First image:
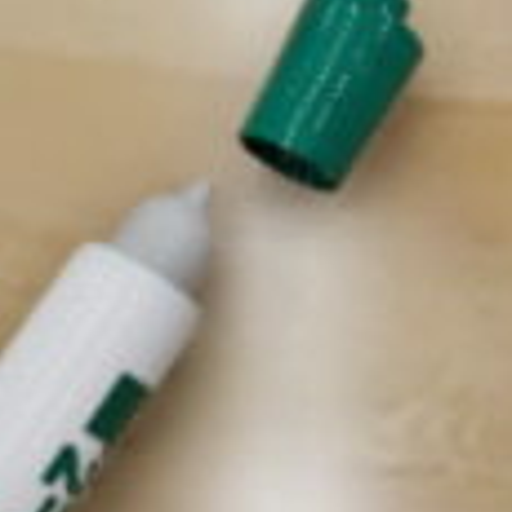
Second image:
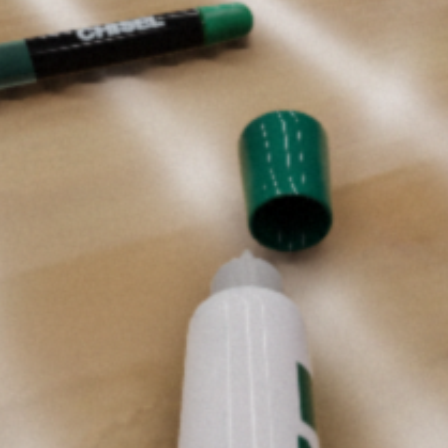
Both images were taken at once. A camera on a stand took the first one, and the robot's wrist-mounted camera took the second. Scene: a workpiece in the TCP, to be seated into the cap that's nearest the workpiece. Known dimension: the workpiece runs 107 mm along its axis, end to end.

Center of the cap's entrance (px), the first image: (287, 164)
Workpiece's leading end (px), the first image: (208, 181)
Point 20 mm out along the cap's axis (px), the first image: (208, 296)
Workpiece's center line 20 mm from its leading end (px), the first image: (123, 308)
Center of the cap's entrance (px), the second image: (290, 224)
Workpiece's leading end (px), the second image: (247, 252)
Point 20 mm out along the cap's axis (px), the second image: (299, 316)
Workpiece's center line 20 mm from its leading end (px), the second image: (248, 348)
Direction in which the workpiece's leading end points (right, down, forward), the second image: [-0.03, -0.65, 0.76]
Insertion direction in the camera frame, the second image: [-0.04, -0.70, 0.71]
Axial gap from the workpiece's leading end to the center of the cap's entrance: 7 mm
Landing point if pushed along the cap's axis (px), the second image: (246, 224)
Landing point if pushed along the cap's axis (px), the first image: (234, 138)
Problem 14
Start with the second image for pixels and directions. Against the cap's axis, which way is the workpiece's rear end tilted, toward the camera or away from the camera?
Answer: Toward
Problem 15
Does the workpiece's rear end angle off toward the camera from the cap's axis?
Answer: Yes
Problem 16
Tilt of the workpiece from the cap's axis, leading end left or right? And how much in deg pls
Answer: Right, 1°
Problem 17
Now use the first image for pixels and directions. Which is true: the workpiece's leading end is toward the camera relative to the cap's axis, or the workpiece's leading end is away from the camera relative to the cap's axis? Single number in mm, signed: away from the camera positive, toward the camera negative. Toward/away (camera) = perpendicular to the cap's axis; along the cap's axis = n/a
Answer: +2
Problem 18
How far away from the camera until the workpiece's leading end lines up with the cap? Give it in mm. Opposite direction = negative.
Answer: -2
